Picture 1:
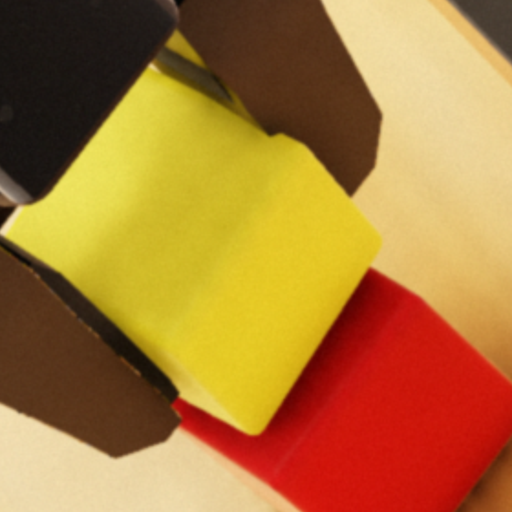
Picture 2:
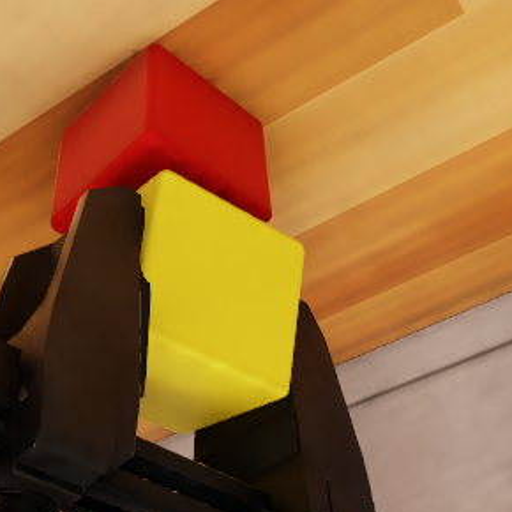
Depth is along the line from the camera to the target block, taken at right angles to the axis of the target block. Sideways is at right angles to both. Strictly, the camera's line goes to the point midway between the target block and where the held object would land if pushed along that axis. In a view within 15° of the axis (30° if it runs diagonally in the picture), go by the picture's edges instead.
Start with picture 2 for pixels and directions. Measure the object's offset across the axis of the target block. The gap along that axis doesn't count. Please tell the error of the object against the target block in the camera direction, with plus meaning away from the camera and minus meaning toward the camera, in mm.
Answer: -2.6 mm
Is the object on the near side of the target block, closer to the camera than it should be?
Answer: Yes
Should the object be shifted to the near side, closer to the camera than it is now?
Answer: No
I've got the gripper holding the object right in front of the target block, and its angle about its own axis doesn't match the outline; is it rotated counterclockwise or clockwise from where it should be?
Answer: It's rotated 6° counterclockwise from where it should be.
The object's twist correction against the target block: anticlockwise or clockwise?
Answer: The twist correction is clockwise.
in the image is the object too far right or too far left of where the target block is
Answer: too far right
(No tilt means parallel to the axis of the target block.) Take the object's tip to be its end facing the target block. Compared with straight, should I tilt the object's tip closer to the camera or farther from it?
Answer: Farther from the camera.
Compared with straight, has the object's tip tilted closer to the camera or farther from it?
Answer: Closer to the camera.
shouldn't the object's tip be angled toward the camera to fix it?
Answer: no
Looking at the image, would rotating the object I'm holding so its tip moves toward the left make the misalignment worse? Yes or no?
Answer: No
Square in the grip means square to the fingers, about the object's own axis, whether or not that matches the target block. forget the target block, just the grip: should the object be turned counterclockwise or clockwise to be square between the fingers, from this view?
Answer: clockwise
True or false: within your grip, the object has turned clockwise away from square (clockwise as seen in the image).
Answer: False
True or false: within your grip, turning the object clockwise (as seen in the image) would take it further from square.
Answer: False
